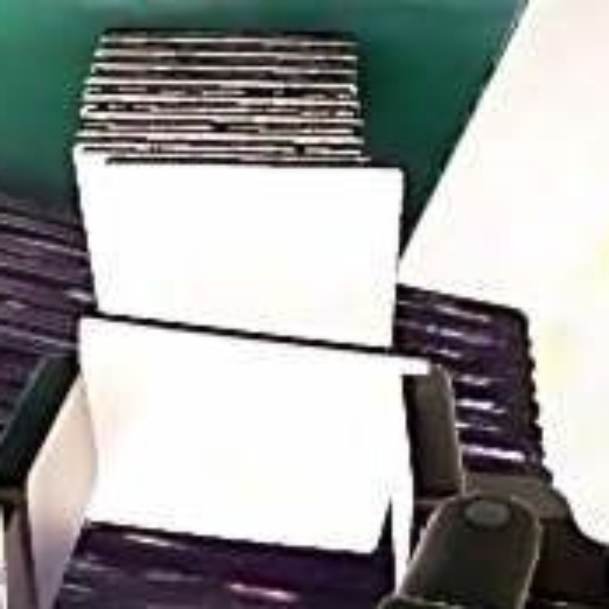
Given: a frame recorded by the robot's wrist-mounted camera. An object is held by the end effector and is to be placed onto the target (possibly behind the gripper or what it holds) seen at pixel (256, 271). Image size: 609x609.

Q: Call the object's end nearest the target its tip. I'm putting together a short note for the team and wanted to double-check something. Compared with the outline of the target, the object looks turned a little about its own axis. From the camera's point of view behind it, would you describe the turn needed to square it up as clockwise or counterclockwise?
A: Counterclockwise

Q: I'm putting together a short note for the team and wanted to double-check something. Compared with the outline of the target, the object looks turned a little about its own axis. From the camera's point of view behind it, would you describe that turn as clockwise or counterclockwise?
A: Clockwise

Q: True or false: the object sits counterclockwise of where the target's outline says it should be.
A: False.

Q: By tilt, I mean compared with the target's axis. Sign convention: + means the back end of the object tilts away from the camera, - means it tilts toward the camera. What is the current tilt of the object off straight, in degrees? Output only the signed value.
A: -2
